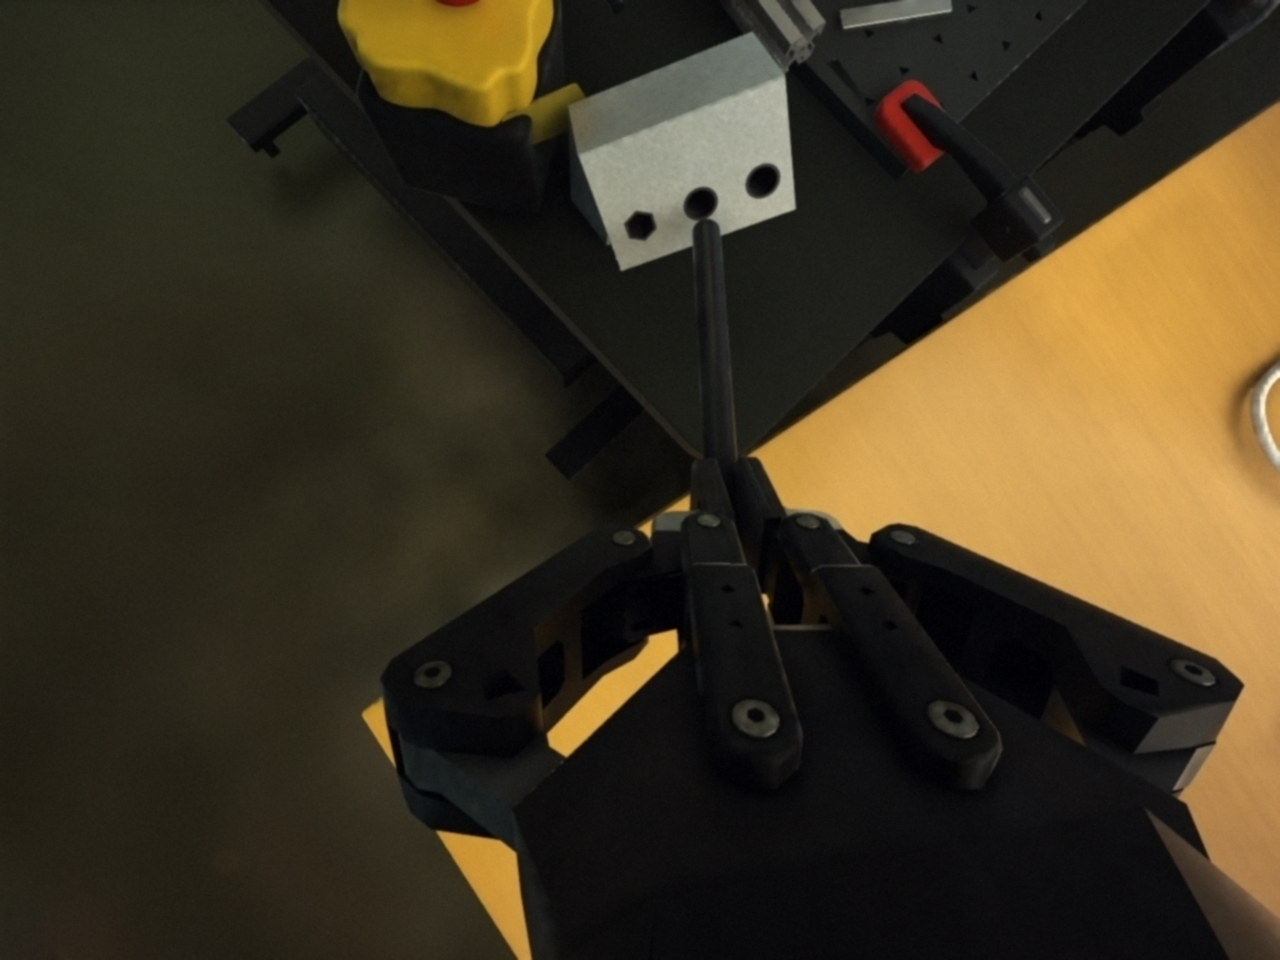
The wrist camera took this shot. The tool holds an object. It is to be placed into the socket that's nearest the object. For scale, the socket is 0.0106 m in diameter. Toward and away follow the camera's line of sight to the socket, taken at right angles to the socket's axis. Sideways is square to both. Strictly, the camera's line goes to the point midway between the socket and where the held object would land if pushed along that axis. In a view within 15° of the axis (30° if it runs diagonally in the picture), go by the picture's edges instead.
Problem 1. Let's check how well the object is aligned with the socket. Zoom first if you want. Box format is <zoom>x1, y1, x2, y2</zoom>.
<zoom>610, 160, 740, 290</zoom>
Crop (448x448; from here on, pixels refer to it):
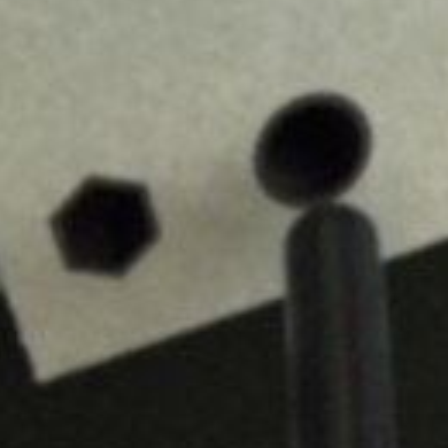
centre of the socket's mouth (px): (312, 151)
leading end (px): (330, 226)
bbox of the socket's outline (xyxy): [263, 102, 362, 199]
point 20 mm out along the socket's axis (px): (355, 256)
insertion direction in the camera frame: [-0.15, -0.79, 0.59]
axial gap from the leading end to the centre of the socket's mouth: 10.6 mm
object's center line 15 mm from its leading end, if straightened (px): (363, 308)
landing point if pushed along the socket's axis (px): (308, 172)
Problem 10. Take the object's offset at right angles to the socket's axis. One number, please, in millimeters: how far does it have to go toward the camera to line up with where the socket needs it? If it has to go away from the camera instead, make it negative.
+2.0 mm
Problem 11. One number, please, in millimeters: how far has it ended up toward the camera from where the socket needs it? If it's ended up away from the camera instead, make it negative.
-2.0 mm
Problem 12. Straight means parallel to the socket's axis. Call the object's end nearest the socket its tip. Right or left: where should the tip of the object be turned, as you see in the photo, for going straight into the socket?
left
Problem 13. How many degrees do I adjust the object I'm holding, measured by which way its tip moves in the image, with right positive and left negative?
-14°
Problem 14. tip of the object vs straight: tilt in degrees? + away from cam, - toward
-9°
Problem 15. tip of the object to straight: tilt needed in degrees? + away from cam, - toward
+9°
